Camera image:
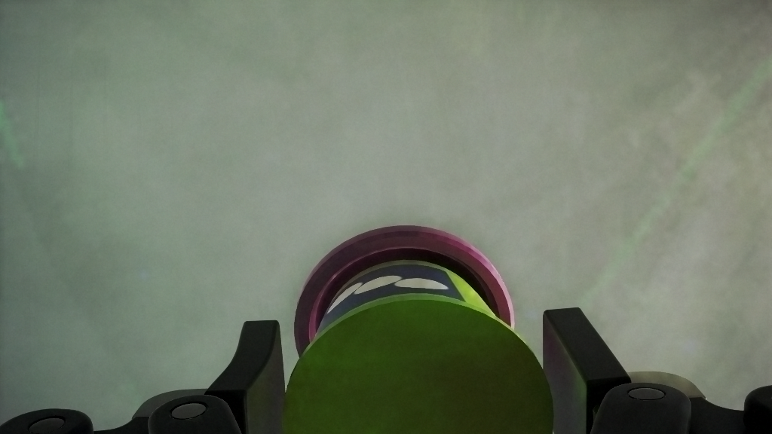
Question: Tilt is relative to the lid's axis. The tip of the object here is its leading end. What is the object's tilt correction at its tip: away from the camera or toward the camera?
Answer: The tip needs 4.7° toward the camera.
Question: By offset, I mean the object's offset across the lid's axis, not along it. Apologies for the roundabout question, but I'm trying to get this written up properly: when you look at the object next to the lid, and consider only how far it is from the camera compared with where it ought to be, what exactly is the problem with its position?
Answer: It's too close to the camera
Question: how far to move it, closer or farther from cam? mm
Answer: farther, 1 mm
